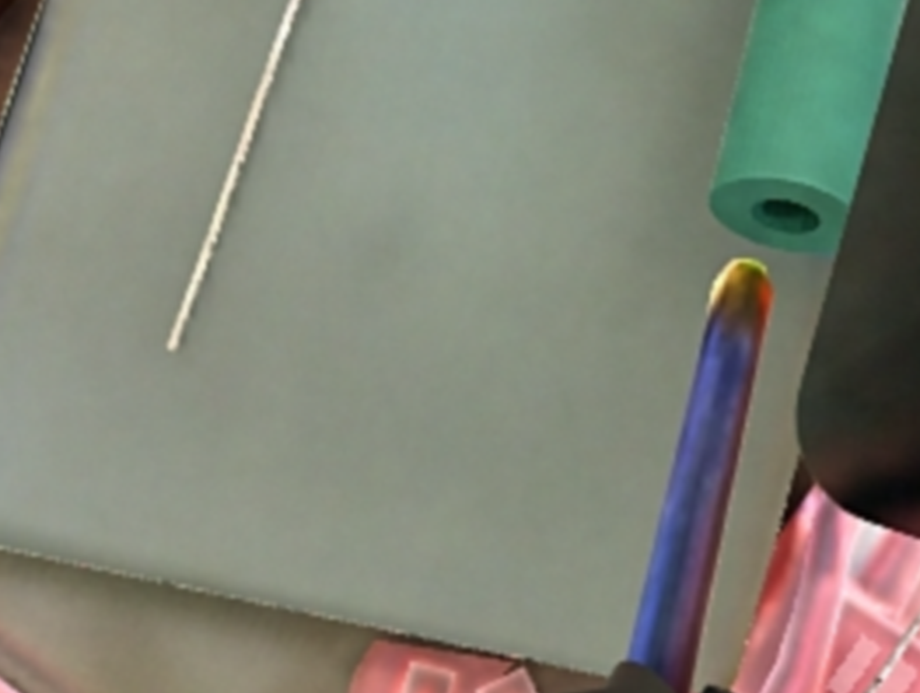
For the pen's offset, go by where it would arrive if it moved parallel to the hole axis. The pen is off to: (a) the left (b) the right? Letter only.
a

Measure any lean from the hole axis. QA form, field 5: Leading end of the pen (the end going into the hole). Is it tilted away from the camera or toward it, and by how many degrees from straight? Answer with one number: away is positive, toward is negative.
8°

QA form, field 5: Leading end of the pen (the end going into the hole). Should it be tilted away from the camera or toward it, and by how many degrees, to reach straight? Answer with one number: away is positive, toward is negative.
-8°

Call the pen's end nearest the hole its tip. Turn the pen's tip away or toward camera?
toward

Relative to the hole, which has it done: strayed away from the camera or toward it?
away

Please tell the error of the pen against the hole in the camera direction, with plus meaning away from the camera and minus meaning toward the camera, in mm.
+3.8 mm
